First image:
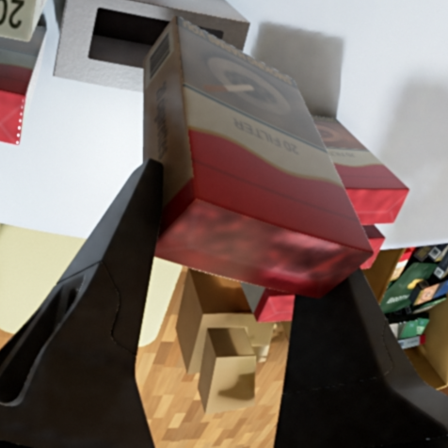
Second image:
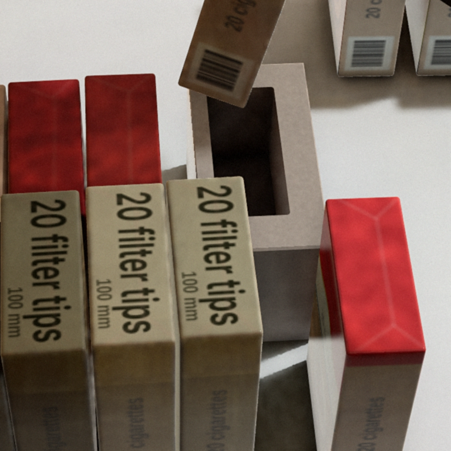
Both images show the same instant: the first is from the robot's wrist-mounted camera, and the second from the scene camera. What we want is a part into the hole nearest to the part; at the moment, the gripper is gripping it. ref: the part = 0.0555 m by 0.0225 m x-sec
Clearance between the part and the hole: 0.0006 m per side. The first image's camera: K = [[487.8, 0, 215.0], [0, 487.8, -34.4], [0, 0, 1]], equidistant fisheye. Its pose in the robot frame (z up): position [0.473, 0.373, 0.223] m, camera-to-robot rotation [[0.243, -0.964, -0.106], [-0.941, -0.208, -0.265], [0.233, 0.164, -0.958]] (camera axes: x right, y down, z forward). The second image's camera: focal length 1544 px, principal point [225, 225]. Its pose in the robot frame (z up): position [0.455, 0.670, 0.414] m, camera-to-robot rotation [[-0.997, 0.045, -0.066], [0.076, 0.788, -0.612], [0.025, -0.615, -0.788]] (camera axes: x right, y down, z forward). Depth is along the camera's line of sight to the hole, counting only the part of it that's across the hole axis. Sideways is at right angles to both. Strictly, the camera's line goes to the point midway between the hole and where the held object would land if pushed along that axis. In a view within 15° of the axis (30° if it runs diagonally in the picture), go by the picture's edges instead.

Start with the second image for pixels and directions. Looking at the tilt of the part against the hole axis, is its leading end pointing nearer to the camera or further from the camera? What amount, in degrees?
further, 2°

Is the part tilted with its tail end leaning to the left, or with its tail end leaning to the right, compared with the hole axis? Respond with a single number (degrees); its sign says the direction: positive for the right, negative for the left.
12

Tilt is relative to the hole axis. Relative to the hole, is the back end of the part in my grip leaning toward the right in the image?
Yes

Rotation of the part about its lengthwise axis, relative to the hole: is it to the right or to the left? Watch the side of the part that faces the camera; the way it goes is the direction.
left

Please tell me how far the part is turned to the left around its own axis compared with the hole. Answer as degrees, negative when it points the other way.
18

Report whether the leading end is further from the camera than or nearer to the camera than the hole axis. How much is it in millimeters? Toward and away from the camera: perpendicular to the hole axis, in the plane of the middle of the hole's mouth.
further, 19.4 mm

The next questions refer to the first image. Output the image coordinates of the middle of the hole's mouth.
[156, 45]

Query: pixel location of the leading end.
[220, 70]

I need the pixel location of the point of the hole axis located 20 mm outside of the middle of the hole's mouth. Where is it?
[162, 61]

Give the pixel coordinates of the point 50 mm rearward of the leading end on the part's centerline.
[242, 159]

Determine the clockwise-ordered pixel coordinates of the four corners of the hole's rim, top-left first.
[97, 6], [224, 31], [211, 79], [87, 58]

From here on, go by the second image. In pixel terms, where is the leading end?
[231, 37]

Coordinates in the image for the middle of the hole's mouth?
[246, 150]

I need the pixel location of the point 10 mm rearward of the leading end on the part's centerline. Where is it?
[238, 17]

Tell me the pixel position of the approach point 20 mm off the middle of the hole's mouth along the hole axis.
[248, 109]

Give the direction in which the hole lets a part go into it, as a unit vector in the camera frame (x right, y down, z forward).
[-0.02, 0.61, 0.79]

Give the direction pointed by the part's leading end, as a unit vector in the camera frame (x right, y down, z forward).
[-0.23, 0.56, 0.80]

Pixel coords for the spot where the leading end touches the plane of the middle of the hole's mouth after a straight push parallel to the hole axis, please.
[228, 106]

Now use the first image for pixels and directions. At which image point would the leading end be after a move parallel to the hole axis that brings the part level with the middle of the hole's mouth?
[202, 43]

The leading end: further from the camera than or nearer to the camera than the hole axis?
further
